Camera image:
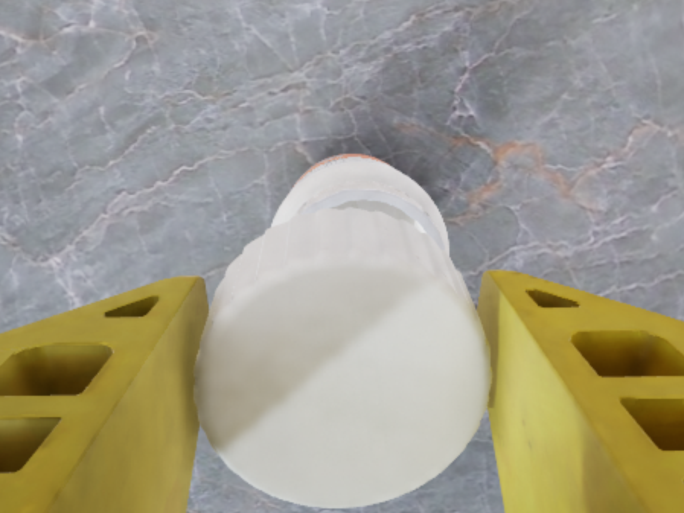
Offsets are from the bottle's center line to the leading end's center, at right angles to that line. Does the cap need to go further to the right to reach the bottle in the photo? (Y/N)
Y
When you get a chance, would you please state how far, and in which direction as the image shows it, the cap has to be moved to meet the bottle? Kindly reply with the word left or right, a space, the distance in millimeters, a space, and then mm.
right 4.4 mm
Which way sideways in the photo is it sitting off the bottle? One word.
left
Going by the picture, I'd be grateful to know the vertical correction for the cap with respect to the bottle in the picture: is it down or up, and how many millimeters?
Up, 2.2 mm
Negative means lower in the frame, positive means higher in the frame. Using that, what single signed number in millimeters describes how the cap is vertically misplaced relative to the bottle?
-2.2 mm
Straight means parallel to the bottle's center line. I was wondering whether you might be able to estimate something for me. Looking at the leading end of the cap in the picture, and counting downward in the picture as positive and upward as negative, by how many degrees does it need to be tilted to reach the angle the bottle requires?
+15°
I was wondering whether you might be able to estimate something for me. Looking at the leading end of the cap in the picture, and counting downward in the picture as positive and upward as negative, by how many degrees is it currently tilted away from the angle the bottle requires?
-15°
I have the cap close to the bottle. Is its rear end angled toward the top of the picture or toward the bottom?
Bottom
